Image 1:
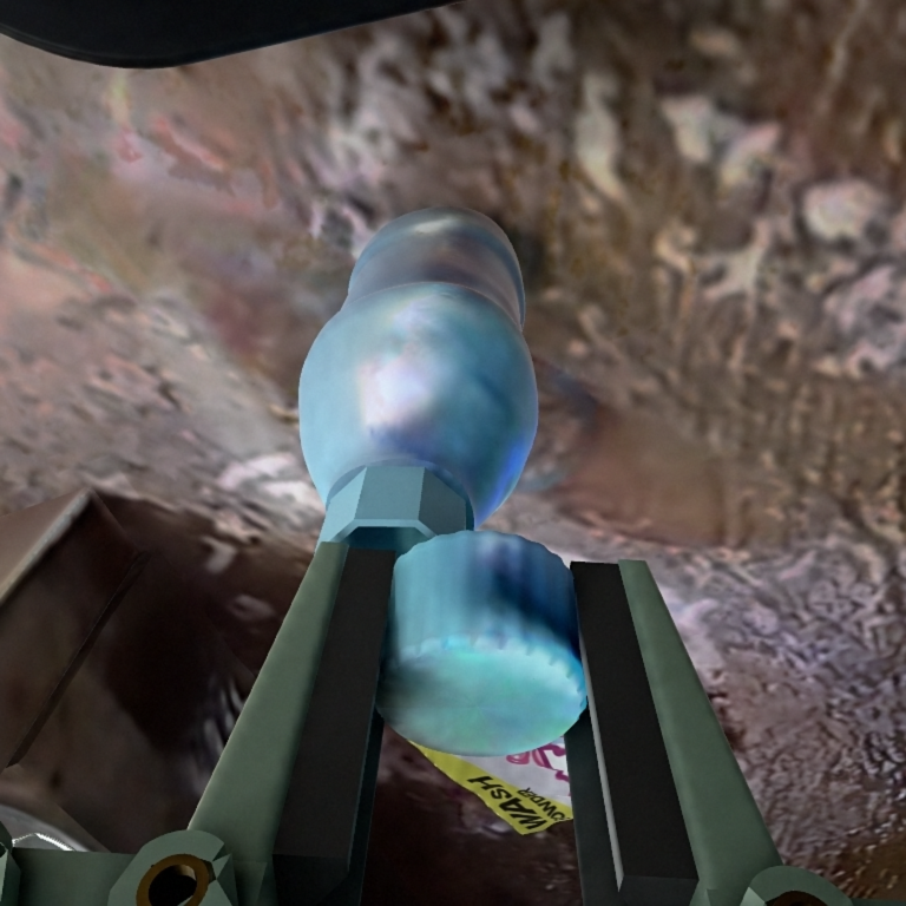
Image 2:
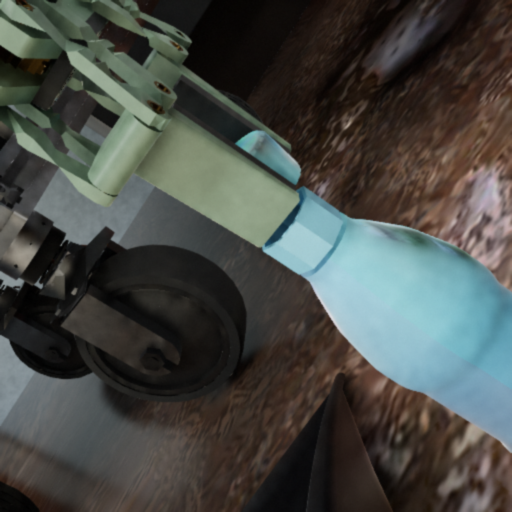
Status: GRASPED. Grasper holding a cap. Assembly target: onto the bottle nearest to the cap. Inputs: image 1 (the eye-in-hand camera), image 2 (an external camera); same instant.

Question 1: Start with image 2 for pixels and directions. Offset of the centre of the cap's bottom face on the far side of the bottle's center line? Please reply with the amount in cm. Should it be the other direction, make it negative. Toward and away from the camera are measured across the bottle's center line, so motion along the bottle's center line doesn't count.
+1.5
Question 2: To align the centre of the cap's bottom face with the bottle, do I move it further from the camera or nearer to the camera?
Nearer
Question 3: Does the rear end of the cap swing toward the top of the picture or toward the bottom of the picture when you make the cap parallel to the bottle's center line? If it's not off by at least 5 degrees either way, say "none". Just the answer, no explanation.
Down
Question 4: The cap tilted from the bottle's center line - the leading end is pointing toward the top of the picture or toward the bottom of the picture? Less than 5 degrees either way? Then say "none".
Down
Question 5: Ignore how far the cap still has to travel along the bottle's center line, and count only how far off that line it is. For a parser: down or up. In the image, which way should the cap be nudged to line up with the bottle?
down
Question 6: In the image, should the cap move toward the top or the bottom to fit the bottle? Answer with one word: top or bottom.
bottom
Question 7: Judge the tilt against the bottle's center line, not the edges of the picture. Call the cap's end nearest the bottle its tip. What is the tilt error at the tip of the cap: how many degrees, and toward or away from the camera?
3° away from the camera
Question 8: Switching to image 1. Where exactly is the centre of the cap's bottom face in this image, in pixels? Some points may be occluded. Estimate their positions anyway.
(480, 596)
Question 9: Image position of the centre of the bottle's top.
(390, 579)
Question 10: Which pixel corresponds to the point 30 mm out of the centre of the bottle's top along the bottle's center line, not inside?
(366, 728)
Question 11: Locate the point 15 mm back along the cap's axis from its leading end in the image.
(479, 678)
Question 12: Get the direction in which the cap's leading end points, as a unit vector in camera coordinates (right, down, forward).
[0.04, -0.65, 0.76]
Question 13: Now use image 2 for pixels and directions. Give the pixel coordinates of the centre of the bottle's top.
(283, 218)
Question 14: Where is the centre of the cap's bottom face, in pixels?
(269, 196)
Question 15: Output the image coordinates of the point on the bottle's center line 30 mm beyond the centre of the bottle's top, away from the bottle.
(212, 170)
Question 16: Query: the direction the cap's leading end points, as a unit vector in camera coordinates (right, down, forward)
[0.69, 0.63, 0.35]
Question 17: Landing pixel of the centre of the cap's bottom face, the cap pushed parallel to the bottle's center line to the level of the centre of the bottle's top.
(278, 203)
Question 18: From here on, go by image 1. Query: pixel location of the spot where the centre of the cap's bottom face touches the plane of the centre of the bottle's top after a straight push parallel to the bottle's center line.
(480, 578)
